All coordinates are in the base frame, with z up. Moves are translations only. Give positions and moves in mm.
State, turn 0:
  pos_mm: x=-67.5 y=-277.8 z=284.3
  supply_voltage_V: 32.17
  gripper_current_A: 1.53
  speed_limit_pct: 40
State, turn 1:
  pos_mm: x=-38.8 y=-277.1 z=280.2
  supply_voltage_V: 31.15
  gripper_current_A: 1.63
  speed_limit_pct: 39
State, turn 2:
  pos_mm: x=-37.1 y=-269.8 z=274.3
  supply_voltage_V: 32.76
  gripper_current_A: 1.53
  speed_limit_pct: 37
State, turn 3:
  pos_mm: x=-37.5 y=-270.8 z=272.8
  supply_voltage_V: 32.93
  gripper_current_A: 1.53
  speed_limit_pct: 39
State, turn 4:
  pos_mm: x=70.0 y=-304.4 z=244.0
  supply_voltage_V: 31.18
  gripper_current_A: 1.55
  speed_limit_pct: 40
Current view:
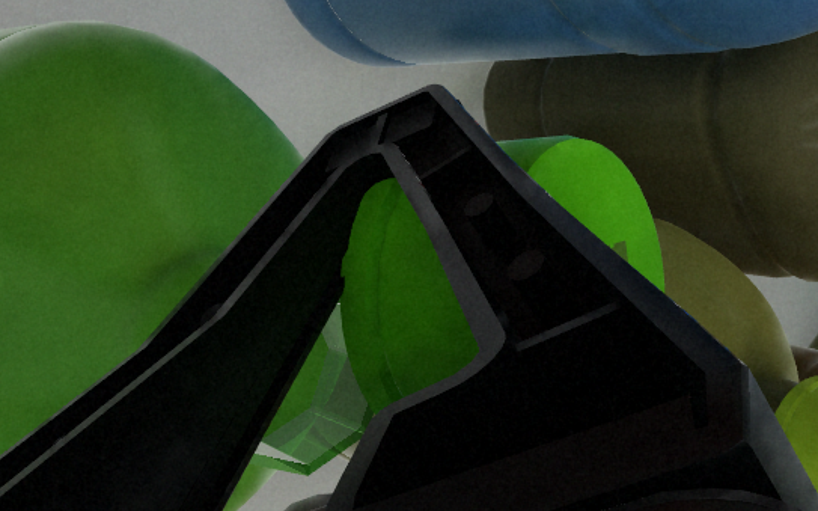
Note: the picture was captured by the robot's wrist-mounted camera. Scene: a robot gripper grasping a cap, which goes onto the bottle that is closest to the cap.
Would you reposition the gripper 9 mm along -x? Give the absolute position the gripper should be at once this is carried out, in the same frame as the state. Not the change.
x=61.0 y=-304.4 z=244.0
